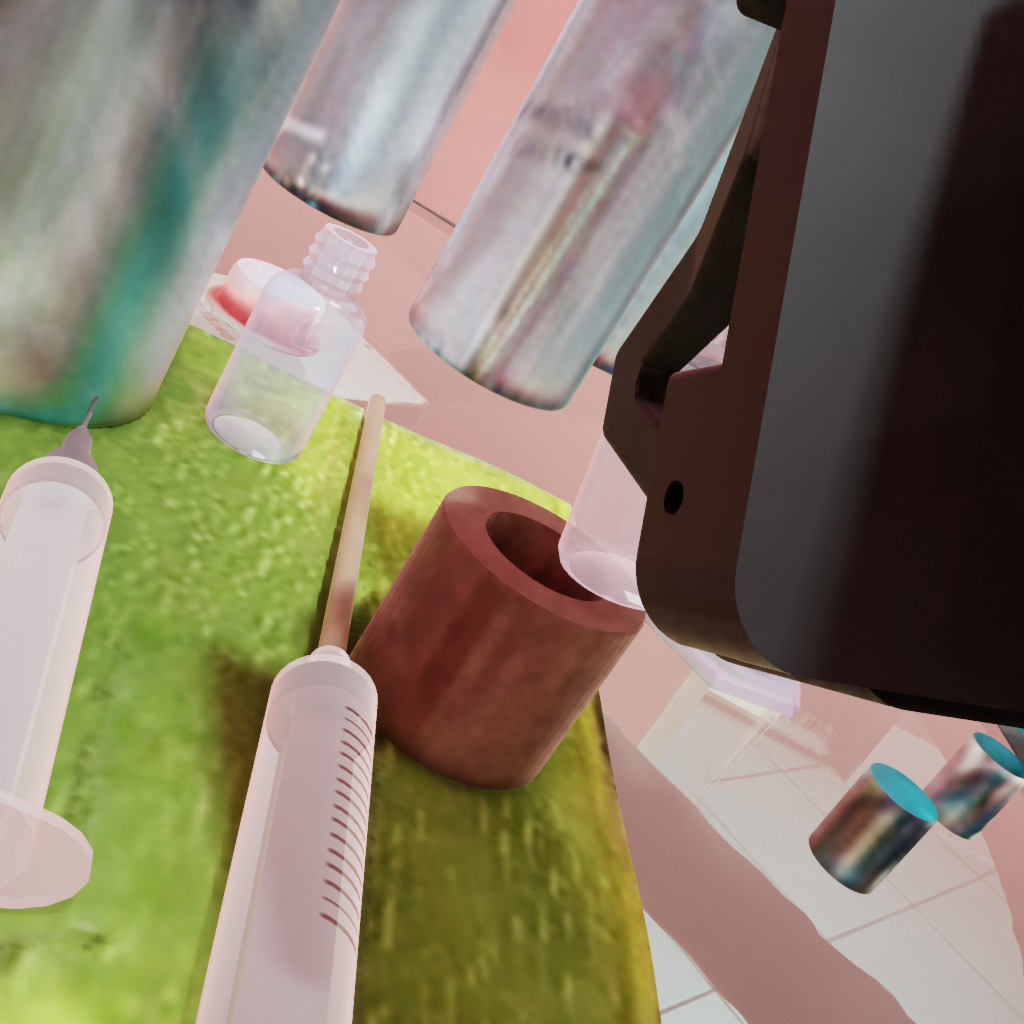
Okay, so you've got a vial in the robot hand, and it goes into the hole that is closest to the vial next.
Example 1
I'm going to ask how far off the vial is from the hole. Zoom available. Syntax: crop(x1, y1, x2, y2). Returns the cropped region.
crop(340, 300, 870, 830)
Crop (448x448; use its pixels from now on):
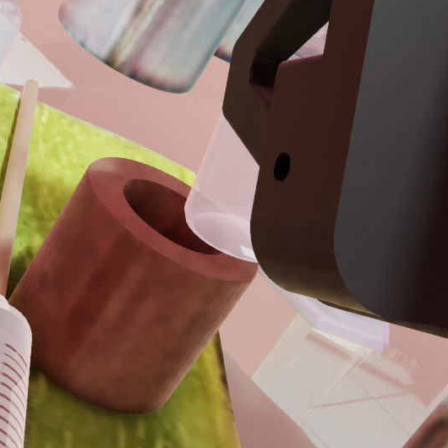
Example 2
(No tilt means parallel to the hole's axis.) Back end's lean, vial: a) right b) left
b
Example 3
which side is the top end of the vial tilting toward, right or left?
left
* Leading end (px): [235, 235]
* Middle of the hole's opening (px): [175, 215]
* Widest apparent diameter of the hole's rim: 120 px
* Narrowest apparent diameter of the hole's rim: 44 px
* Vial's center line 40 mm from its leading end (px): [312, 53]
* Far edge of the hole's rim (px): [188, 199]
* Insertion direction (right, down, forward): [-0.50, 0.79, 0.36]
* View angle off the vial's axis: 66°
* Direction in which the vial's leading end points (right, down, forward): [-0.32, 0.87, 0.38]
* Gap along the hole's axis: 3.5 mm
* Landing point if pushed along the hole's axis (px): [225, 248]
